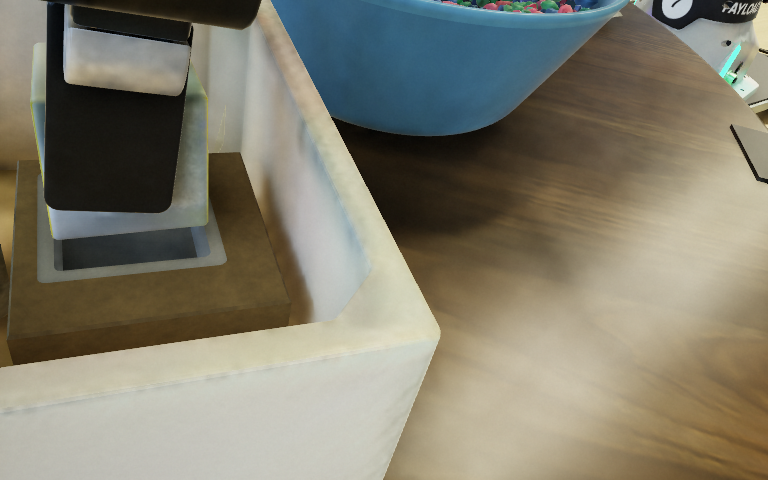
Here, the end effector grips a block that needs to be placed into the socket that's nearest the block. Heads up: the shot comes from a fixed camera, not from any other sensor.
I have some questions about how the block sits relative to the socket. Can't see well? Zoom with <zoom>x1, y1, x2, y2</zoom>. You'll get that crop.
<zoom>30, 80, 290, 340</zoom>
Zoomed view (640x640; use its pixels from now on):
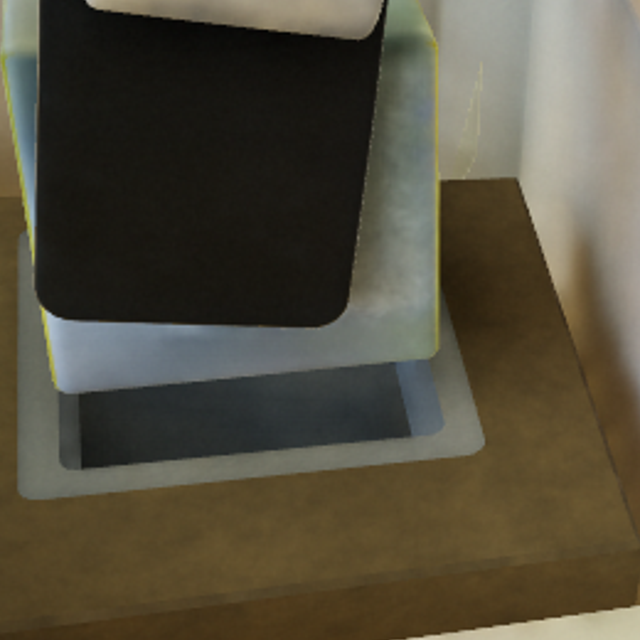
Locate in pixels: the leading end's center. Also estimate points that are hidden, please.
x=240, y=287
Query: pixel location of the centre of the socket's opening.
x=245, y=336
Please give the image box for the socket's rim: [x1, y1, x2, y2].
[55, 228, 446, 471]
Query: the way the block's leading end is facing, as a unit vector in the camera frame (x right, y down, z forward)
[-0.13, 0.82, 0.56]
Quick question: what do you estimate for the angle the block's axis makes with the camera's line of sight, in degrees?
59°
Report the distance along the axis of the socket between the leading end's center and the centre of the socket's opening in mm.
5 mm
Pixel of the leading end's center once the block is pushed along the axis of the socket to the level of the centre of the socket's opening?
x=244, y=333
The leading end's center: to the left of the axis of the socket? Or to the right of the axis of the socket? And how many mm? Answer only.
0 mm
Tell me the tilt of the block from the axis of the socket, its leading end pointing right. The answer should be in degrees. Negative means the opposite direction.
1
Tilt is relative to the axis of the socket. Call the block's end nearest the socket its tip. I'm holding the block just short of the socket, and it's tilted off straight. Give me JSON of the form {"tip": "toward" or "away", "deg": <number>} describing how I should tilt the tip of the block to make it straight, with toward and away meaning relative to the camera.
{"tip": "away", "deg": 7}
